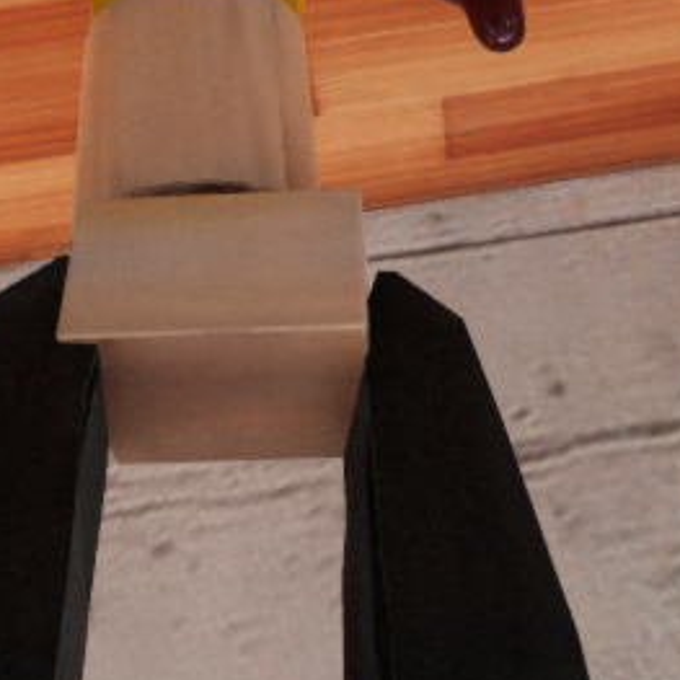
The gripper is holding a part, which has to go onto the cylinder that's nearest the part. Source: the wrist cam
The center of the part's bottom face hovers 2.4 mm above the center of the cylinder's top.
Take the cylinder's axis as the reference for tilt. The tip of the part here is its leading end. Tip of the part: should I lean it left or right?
Left.
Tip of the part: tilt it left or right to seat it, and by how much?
Left by 5°
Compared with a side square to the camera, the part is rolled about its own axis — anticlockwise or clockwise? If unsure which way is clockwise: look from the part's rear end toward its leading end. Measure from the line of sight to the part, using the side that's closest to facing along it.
Anticlockwise
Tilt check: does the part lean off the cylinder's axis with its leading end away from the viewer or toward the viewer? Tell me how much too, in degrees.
0°
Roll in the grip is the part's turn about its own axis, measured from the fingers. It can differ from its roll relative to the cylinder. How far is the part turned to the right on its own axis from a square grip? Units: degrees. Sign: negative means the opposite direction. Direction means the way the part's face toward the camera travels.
-9
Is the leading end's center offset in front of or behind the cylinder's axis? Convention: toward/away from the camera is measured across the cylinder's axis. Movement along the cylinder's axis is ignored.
In front
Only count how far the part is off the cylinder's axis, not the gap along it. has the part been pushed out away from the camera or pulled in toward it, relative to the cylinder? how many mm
pulled in toward the camera, 1.6 mm
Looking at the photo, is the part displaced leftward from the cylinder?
No
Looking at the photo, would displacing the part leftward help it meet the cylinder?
Yes
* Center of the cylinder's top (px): (198, 254)
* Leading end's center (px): (236, 265)
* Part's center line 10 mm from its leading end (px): (231, 356)
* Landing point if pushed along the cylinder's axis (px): (235, 244)
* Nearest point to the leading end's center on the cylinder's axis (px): (199, 274)
